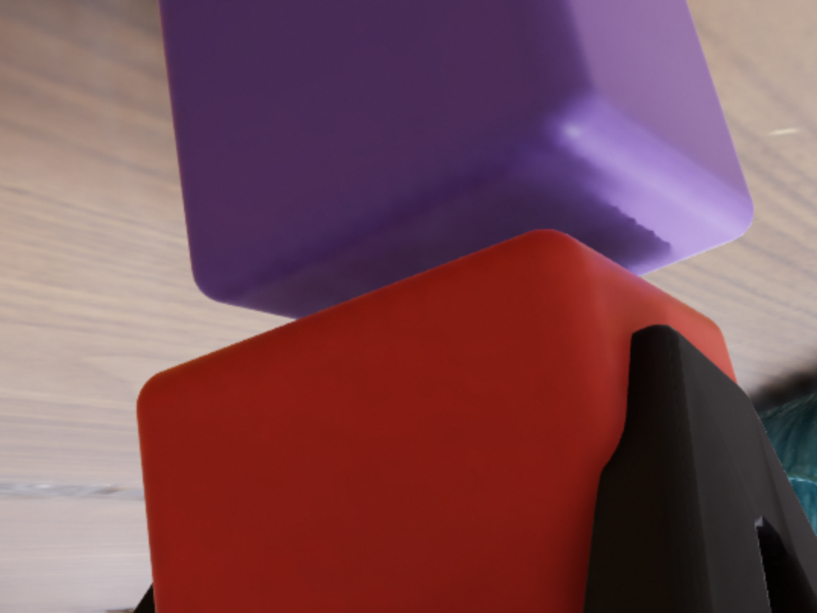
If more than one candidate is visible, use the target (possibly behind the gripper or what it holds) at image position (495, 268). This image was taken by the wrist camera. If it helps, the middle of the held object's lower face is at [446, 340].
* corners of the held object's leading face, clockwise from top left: [124, 375], [553, 210], [717, 311], [380, 419]
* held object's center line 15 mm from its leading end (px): [478, 502]
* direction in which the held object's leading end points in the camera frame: [-0.19, -0.92, 0.35]

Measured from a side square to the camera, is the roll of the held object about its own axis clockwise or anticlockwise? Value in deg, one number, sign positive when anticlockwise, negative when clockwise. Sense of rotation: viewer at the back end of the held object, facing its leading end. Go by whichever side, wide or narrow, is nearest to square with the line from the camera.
26.5

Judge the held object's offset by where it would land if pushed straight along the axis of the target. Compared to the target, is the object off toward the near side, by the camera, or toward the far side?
Toward the near side, 1.1 mm.

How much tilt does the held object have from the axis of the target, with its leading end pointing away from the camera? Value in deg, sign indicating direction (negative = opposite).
-0.4

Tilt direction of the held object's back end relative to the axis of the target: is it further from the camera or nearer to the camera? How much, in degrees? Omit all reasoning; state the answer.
0.4 degrees further

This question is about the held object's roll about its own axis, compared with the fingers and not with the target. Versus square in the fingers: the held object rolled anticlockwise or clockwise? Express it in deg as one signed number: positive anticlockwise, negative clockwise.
-6.7

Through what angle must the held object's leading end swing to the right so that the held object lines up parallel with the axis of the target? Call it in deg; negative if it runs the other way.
-0.5
